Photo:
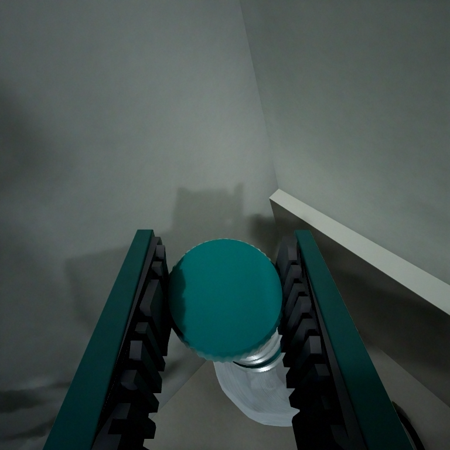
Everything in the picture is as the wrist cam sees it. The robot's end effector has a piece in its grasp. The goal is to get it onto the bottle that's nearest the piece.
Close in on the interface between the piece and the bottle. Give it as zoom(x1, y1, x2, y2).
zoom(120, 220, 320, 420)
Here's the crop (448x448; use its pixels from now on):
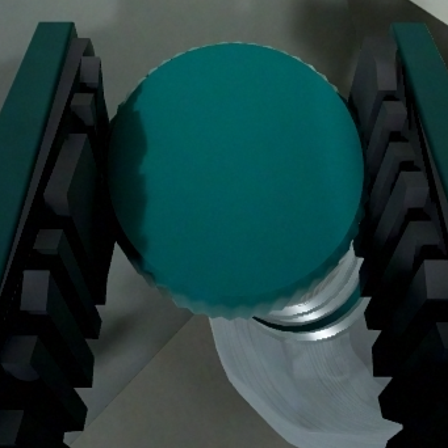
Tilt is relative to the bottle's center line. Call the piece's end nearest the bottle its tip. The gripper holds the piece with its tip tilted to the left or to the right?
The tip is tilted to the left.
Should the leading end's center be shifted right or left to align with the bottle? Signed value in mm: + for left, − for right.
0.4
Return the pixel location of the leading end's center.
(233,183)
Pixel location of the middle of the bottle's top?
(277,225)
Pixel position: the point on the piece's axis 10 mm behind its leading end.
(235,159)
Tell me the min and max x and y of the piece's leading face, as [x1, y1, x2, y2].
[112, 75, 353, 320]
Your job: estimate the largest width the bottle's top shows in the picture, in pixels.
175 px
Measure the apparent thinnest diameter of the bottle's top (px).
161 px
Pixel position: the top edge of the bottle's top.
(274,144)
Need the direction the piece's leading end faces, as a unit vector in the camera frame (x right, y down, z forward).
[-0.02, 0.55, 0.84]
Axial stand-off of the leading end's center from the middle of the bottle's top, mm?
25.0 mm
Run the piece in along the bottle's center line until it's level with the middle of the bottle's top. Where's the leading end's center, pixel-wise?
(279,225)
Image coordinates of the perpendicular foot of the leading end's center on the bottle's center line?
(230,183)
